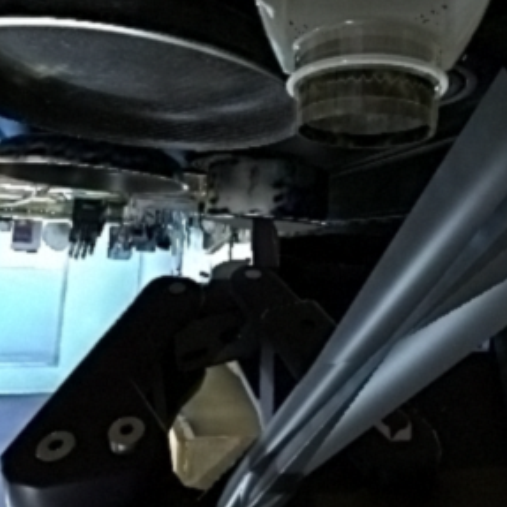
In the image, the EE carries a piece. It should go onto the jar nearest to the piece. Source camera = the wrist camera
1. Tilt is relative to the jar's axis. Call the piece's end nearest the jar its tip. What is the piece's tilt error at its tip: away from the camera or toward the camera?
The tip is off by 11.8° toward the camera.
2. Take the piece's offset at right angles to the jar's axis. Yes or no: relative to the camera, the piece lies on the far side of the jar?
No
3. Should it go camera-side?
No.
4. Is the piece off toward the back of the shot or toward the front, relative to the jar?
Toward the front
